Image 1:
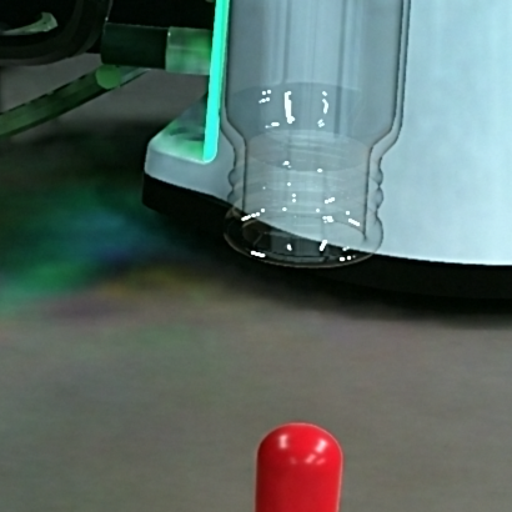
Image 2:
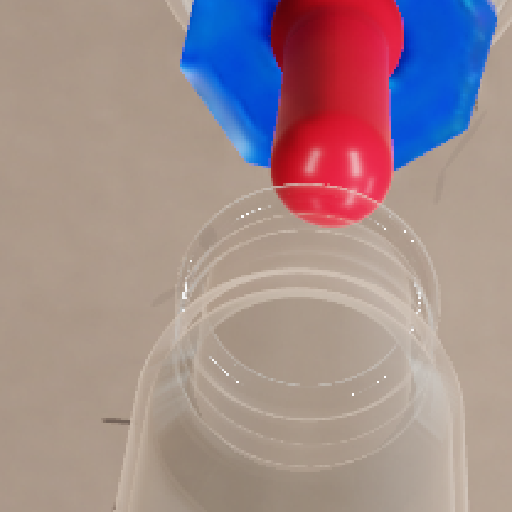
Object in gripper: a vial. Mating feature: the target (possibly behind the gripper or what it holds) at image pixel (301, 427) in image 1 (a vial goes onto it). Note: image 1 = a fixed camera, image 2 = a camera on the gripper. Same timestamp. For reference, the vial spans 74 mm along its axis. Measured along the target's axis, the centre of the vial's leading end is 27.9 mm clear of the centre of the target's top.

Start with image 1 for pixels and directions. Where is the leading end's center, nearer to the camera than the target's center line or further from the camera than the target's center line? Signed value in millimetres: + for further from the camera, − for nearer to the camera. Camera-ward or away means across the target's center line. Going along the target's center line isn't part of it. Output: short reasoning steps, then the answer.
Image 1: leading end at (302, 240), target at (301, 427)
Image 2: leading end at (308, 294), target at (330, 188)
Let g be the gap along the axis, d the offset away from image 1's camera, and s the offset to the right in image 1
s ≈ -1.6 mm
In image 1 it looks 27.2 mm out along the axis: 0.94 g + 0.35 d = 27.2
In image 2 it looks 9.4 mm out along the axis: 0.43 g - 0.9 d + 0.01 s = 9.4
Solving: g = 27.9 mm, d = 2.9 mm
=> 2.9

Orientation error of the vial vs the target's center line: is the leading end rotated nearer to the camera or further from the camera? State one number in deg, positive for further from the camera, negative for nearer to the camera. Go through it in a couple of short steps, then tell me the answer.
Leading end at (302, 240)
30 mm back along its center line: (314, 44)
If it were straight, that would be at (315, 41)
The difference has a component of 3.1 px nearer to the camera
At about 1.73 px/mm, that's 3.1 / 1.73 = 1.8 mm
Its rear end leans asin(1.8 / 30) = 3° that way, so its leading end points further from the camera
=> 3

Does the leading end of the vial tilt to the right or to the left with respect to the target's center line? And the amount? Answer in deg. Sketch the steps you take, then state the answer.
Leading end at (302, 240)
30 mm back along its center line: (314, 44)
If it were straight, that would be at (315, 41)
The difference has a component of 1.3 px to the left
At about 7.0 px/mm, that's 1.3 / 7.0 = 0.2 mm
Its rear end leans asin(0.2 / 30) = 0° that way
=> 0°

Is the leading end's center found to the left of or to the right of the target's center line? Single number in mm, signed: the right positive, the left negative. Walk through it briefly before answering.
Leading end at (302, 240), target at (301, 427)
Gap along the axis ≈ 27.9 mm
Pushed straight on, it lands at (290, 420)
Its miss has a component of 11.0 px to the left
Scale that way ≈ 6.75 px/mm
Offset = 11.0 / 6.75 = 1.6 mm
=> -1.6
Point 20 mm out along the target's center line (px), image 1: (309, 299)
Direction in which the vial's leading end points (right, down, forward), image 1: [-0.06, 0.92, 0.39]
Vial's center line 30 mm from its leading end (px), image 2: (293, 500)
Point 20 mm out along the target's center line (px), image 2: (326, 282)
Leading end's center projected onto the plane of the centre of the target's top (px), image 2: (315, 161)

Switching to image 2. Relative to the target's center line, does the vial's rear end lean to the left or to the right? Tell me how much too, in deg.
0°

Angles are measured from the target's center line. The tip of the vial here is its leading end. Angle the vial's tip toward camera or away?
away

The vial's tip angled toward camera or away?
toward
